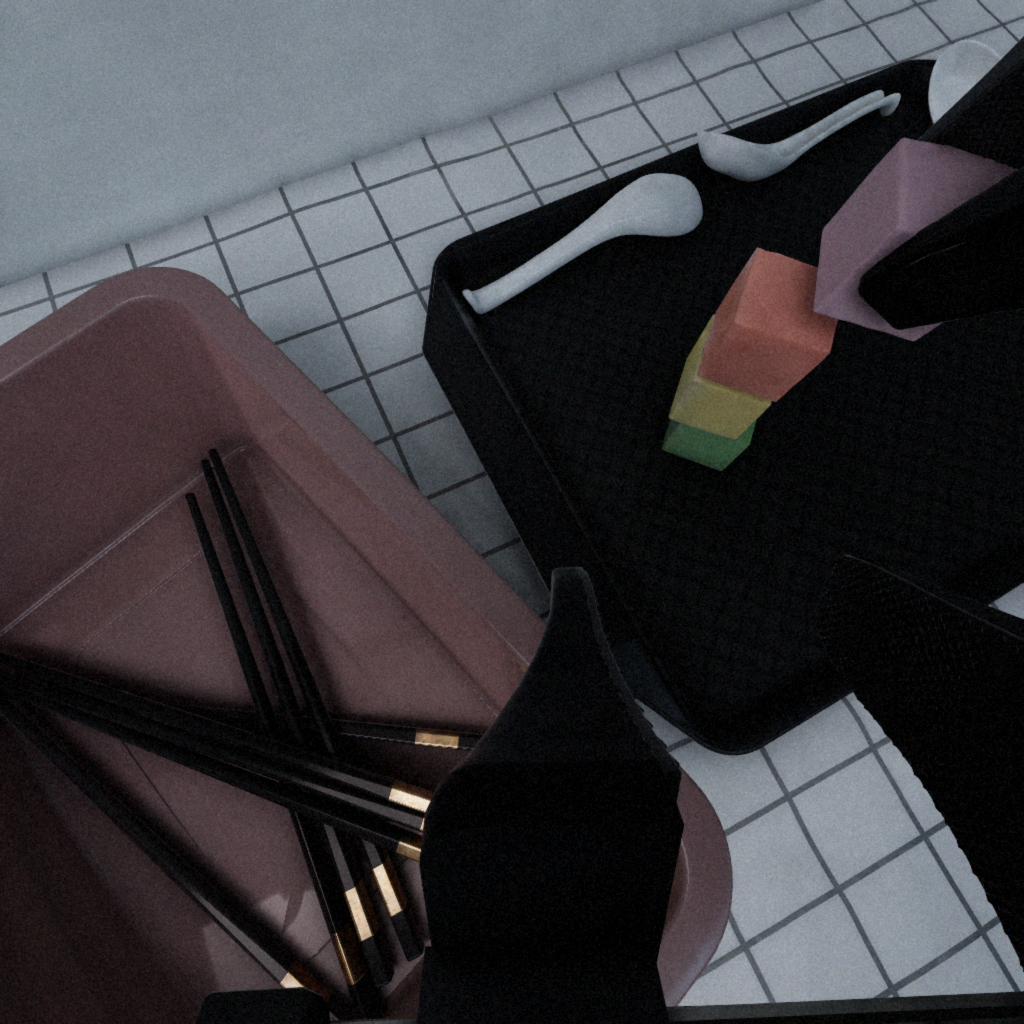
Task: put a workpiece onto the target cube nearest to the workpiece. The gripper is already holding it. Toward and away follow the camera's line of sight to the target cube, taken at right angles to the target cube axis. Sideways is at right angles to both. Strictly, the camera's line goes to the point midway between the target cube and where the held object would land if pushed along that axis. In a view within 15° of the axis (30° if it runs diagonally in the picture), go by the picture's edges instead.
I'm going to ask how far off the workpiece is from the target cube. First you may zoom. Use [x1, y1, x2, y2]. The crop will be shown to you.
[634, 110, 1024, 500]
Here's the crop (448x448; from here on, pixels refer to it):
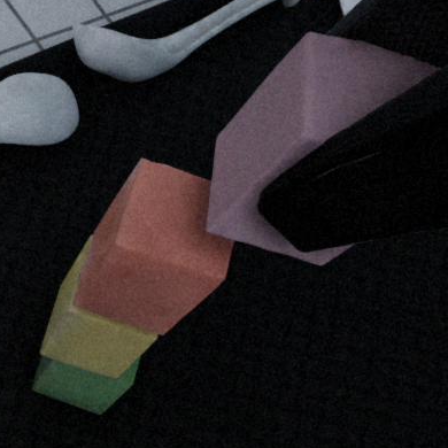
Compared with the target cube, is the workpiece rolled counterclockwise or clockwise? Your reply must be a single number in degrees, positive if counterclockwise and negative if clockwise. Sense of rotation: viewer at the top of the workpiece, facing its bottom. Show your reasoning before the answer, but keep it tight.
Across its bottom, its midline runs from (210, 182) to (324, 217)
Matched to the target cube, that would run from (210, 178) to (324, 221)
So it's rolled about 5° counterclockwise
Answer: 5
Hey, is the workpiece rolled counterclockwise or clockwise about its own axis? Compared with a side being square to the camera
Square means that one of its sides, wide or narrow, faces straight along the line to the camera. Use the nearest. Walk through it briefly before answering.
Across its bottom, its midline runs from (210, 182) to (324, 217)
Square to the camera, that would run from (222, 160) to (314, 241)
So it's rolled about 32° counterclockwise
Answer: counterclockwise
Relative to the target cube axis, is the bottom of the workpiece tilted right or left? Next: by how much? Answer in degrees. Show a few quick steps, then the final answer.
Bottom at (267, 200)
30 mm back along its center line: (363, 112)
If it were straight, that would be at (354, 110)
The difference has a component of 7.5 px right
At about 4.45 px/mm, that's 7.5 / 4.45 = 1.7 mm
Its top leans asin(1.7 / 30) = 3° that way, so its bottom points left
Answer: 3° left
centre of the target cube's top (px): (182, 215)
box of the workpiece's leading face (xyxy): [204, 136, 327, 267]
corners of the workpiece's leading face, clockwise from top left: (215, 136), (327, 169), (321, 267), (204, 232)
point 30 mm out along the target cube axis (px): (245, 137)
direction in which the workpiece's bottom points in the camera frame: [-0.09, 0.27, 0.96]
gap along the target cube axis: 14.9 mm
